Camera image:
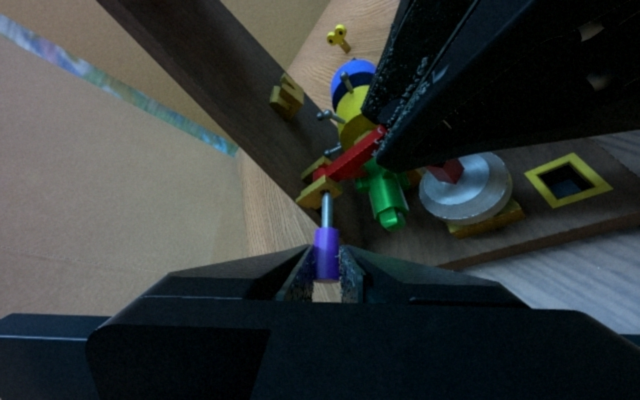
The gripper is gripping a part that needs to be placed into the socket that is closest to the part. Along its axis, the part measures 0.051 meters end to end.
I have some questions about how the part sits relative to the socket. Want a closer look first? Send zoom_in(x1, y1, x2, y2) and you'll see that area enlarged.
zoom_in(280, 170, 380, 270)
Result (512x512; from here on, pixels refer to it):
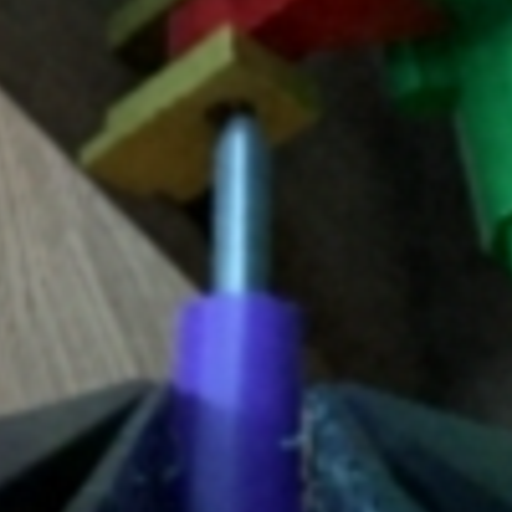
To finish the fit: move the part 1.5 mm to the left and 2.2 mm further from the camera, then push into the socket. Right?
No. Tilt the part's rear end 4.4° to the right and 5.7° nearer to the camera, pivoting on its leading end. Then make that move, and push it straight in.
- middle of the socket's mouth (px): (231, 121)
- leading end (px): (243, 121)
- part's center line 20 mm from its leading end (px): (240, 274)
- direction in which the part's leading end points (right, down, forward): [0.03, -0.86, 0.51]
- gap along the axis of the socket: 1.8 mm
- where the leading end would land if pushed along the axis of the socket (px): (242, 109)
